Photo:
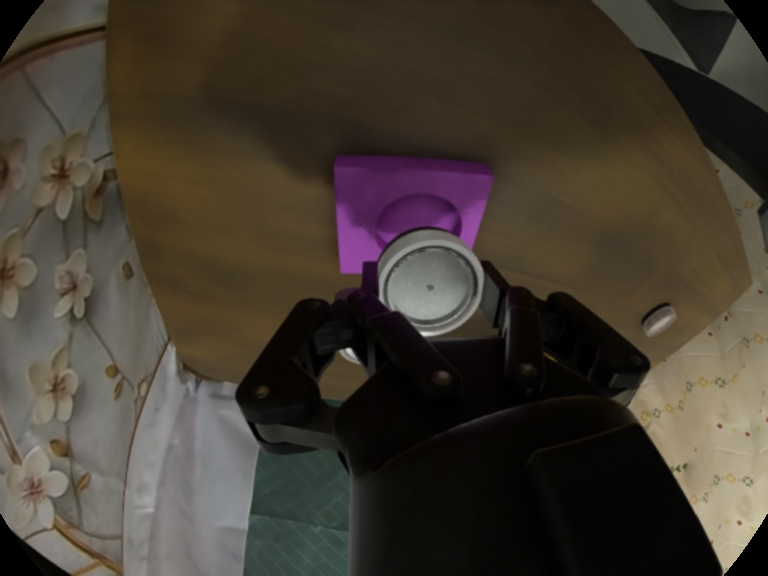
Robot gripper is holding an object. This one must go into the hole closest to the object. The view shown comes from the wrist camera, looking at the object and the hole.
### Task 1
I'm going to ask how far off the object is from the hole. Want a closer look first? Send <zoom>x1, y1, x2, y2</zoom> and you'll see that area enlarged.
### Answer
<zoom>320, 110, 520, 310</zoom>
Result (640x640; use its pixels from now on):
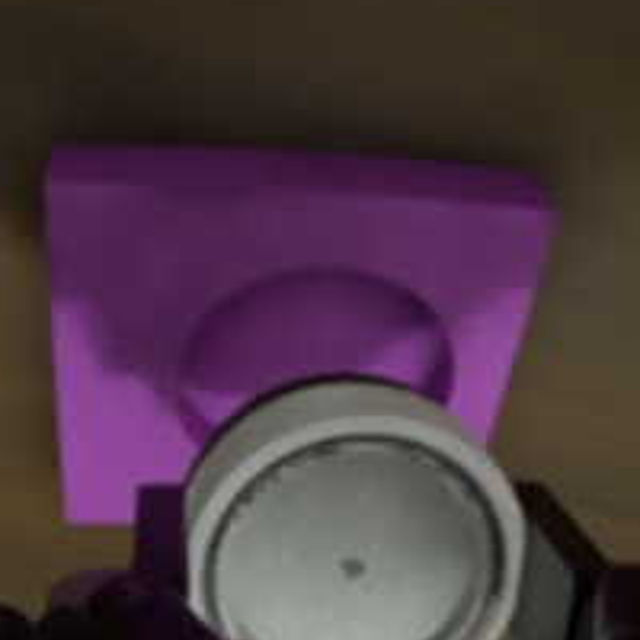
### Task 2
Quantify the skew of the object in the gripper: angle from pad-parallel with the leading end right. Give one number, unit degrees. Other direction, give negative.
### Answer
0
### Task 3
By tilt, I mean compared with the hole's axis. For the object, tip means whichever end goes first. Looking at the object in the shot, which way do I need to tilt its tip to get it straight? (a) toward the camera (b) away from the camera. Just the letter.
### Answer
a
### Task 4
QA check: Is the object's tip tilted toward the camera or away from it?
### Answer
The tip is tilted 21° away from the camera.
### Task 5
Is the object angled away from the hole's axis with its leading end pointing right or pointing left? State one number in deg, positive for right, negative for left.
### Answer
-5
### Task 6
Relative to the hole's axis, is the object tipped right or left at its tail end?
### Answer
Right
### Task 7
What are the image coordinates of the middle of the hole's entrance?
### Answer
(314, 386)
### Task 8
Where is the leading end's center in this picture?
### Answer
(335, 522)
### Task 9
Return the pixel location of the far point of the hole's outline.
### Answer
(331, 485)
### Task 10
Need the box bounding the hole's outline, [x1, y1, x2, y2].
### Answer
[171, 266, 455, 487]
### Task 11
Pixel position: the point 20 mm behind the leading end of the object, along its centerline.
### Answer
(355, 574)
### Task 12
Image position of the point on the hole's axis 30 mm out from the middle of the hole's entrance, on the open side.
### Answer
(332, 485)
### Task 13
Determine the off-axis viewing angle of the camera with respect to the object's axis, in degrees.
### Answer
27 degrees
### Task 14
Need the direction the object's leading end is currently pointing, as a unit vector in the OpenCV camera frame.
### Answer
[-0.04, -0.47, 0.88]
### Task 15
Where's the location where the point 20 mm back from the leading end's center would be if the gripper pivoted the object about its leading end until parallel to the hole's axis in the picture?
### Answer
(349, 608)
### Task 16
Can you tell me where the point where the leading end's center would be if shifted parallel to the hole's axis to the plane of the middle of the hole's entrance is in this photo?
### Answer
(312, 383)
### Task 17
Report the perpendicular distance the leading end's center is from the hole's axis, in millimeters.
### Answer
1.1 mm
